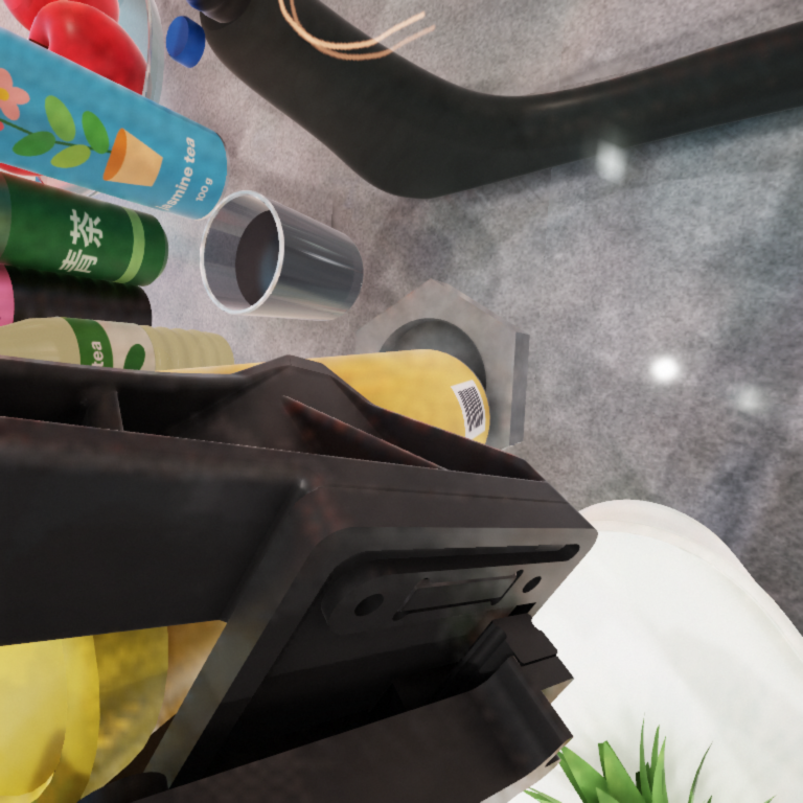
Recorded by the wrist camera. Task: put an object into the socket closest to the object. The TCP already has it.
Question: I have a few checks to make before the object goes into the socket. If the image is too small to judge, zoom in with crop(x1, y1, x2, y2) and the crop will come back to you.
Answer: crop(200, 250, 580, 630)
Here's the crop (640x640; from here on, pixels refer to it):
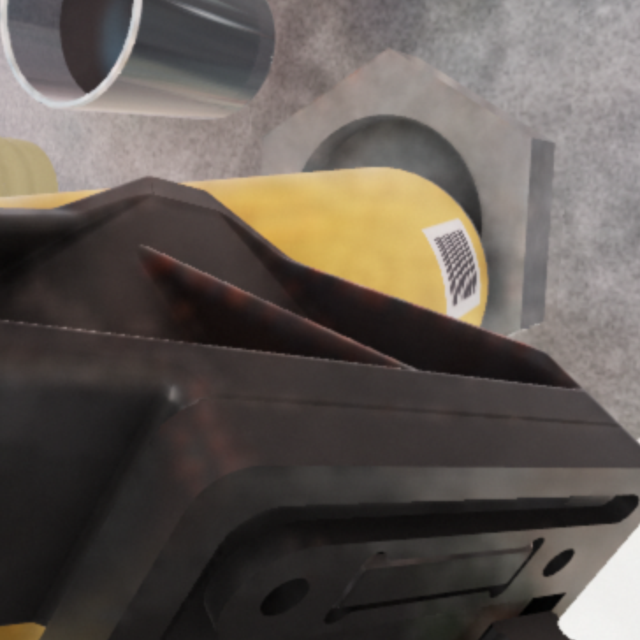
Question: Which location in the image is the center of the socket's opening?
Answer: [379, 224]
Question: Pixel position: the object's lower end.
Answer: [381, 277]
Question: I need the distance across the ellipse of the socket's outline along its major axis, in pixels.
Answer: 219 px
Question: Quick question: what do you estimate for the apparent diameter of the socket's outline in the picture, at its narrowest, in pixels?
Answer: 191 px
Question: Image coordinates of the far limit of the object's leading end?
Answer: [286, 284]
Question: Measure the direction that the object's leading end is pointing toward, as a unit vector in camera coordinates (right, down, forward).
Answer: [0.41, -0.12, 0.91]
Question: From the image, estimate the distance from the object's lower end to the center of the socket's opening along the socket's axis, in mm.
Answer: 5.6 mm
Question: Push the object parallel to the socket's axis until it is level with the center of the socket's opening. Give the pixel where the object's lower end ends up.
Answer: [390, 276]
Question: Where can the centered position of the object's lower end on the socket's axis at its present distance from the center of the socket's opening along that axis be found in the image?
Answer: [370, 224]
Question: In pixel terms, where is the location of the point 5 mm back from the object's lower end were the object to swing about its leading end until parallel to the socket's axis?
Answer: [373, 278]
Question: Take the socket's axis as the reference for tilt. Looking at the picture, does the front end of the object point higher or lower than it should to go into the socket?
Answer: higher
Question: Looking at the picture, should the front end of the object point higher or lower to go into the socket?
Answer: lower
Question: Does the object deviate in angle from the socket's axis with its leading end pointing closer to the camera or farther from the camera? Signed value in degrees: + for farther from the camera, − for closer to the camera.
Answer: 7.3
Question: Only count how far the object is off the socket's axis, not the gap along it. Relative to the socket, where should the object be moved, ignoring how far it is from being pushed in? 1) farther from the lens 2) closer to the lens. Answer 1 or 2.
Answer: 1
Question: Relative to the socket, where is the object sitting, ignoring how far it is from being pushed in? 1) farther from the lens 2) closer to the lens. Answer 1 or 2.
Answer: 2
